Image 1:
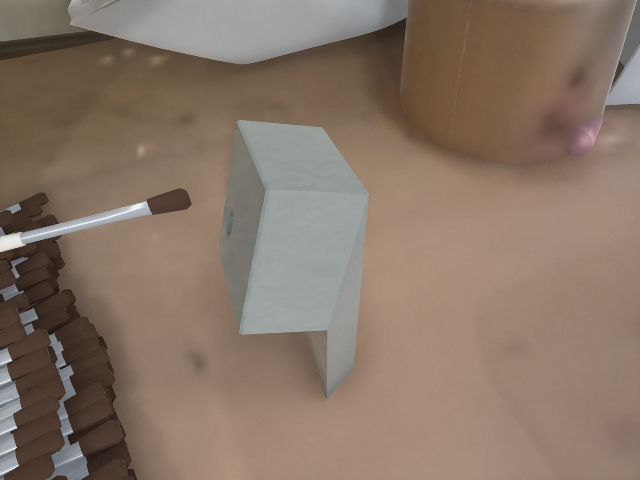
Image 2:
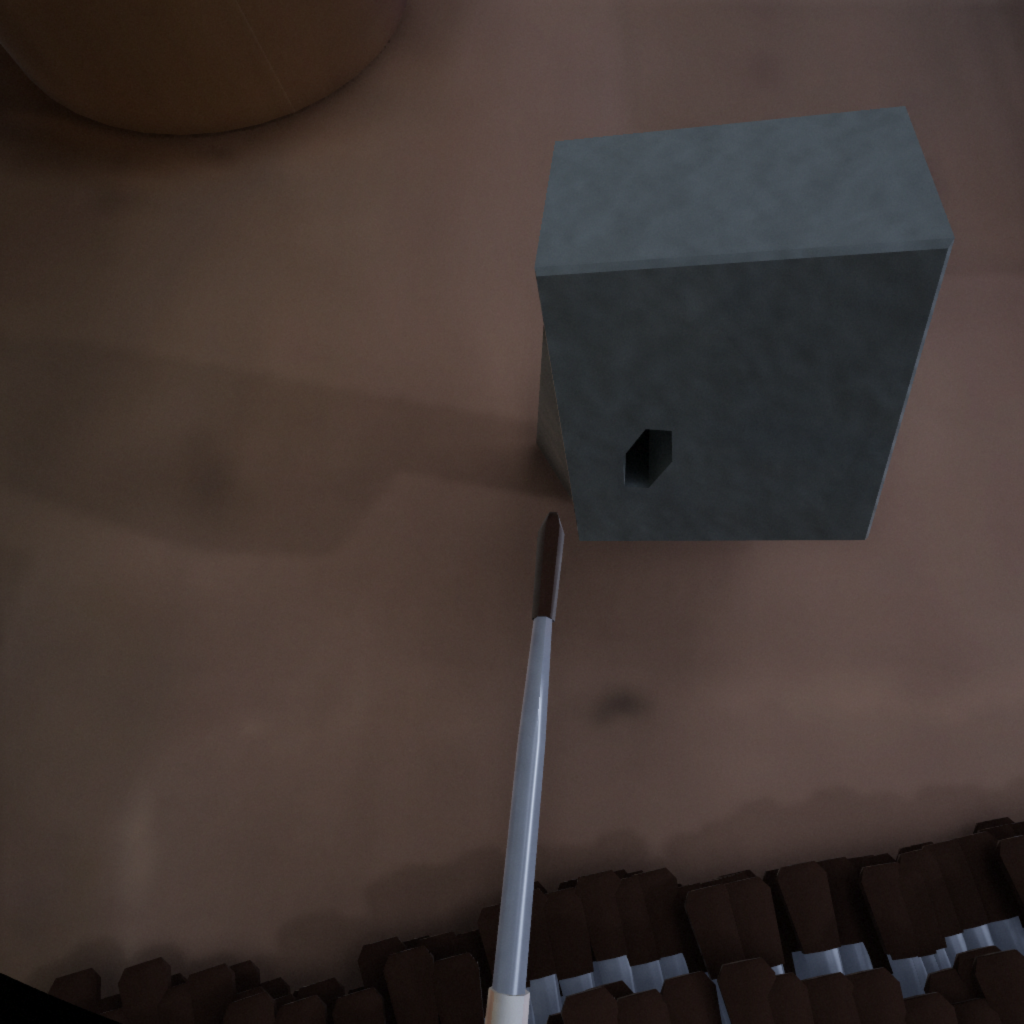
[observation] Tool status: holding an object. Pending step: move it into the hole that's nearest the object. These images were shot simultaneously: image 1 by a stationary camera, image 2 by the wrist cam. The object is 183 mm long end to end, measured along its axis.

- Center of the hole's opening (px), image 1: [229, 223]
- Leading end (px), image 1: [189, 197]
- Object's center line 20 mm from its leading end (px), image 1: [109, 217]
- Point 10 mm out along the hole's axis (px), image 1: [188, 222]
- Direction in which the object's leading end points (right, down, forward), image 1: [0.96, -0.25, 0.10]
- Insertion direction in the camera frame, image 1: [0.93, 0.01, 0.36]
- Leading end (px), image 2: [552, 518]
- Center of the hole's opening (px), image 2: [647, 459]
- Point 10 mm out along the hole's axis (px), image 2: [645, 537]
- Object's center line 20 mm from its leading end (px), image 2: [533, 729]
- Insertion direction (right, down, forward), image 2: [0.11, -0.78, 0.61]
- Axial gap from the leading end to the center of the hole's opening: 9.0 mm
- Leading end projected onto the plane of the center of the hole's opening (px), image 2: [559, 450]
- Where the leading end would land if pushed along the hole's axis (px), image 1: [225, 198]

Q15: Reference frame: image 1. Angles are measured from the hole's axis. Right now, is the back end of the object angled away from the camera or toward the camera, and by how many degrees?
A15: Away from the camera, 14 degrees

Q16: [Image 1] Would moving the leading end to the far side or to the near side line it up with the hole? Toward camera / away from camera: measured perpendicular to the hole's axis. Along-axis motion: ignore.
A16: Near side

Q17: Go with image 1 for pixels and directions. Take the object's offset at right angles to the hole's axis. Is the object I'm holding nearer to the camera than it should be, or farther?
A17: It's farther than it should be.

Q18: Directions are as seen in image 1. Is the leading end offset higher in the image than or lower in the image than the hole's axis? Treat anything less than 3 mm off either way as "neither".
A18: Higher

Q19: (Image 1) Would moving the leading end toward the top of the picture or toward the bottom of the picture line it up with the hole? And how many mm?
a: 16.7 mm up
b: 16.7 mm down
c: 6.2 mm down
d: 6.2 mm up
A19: c

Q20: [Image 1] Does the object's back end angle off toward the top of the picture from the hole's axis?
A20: No

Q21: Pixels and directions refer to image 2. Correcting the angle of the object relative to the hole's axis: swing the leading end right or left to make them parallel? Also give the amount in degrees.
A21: 1 degree left

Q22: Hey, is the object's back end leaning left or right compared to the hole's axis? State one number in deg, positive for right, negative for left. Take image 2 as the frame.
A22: -1
